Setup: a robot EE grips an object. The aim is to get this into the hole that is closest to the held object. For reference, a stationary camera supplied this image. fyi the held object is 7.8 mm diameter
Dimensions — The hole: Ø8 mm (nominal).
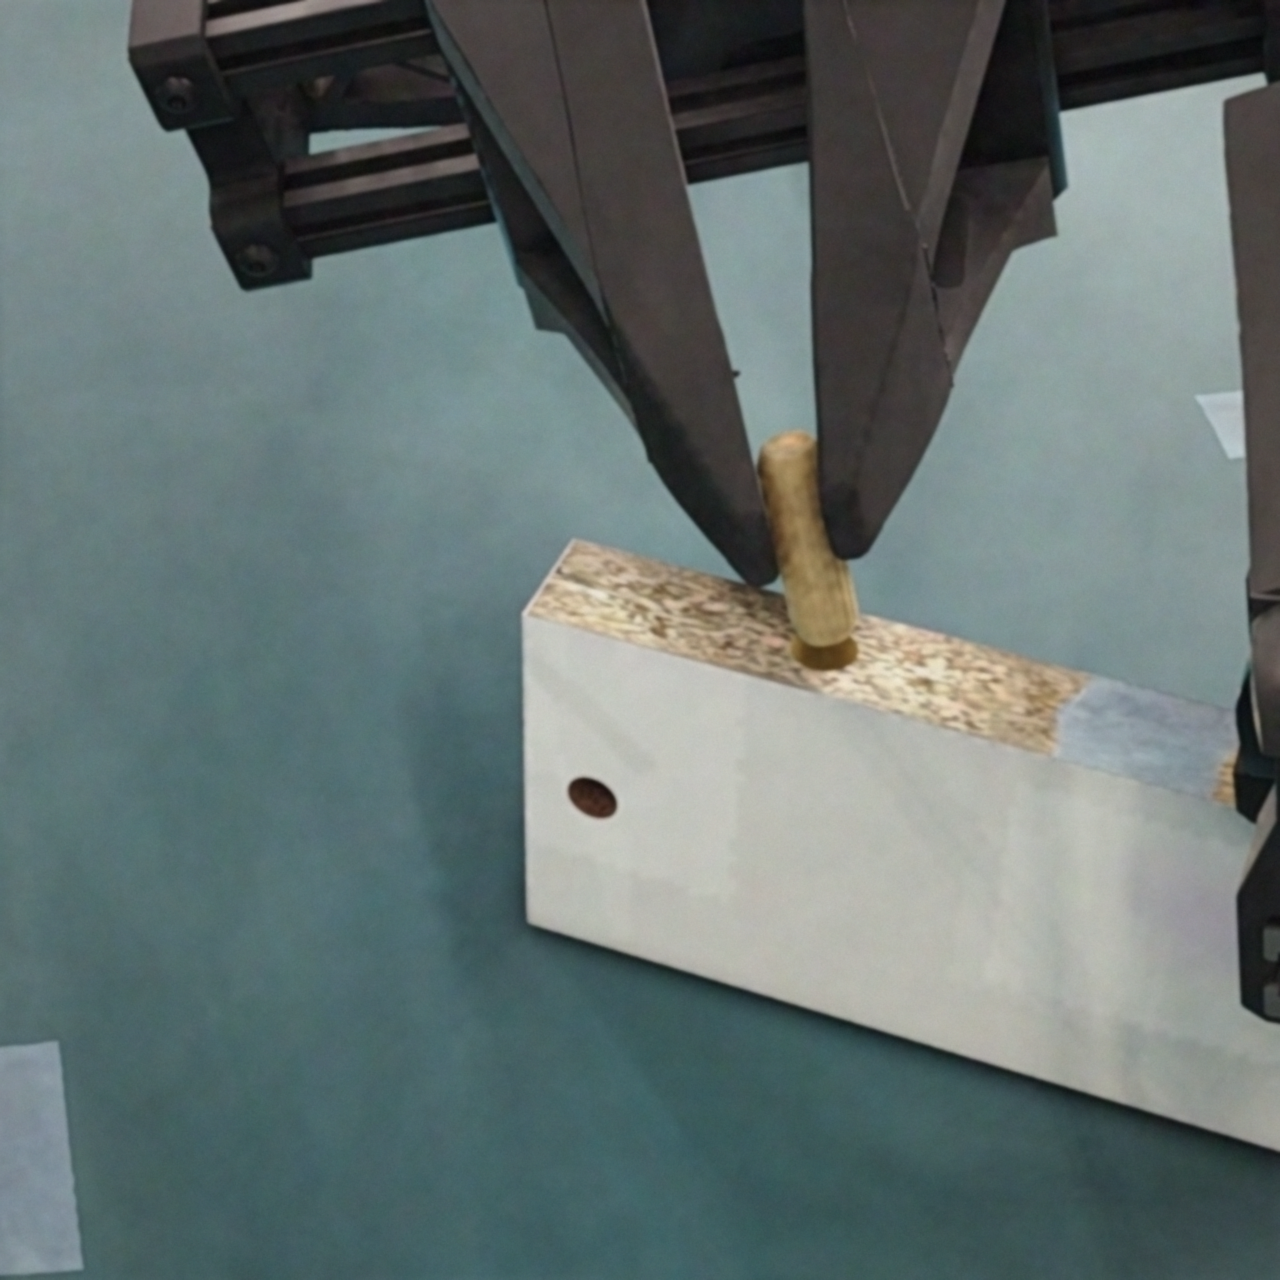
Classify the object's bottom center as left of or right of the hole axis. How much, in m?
right, 0.0002 m
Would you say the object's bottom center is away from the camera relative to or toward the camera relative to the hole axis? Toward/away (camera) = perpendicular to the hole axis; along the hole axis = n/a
toward
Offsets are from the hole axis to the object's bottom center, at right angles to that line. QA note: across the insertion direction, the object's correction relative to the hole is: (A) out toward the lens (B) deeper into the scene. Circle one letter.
B
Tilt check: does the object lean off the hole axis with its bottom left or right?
right
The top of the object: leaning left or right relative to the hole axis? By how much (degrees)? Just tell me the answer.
left, 15.3 degrees
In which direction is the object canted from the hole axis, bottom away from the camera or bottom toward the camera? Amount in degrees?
toward, 8.9 degrees
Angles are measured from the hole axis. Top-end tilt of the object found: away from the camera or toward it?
The top end is tilted 8.9° away from the camera.
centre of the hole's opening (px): [824, 649]
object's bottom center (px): [828, 632]
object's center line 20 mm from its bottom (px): [794, 481]
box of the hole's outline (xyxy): [789, 626, 859, 672]
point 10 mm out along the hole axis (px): [830, 583]
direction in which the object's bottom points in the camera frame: [0.22, 0.84, 0.50]
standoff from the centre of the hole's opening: 0.0042 m
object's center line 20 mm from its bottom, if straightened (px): [841, 495]
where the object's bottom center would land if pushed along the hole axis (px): [825, 659]
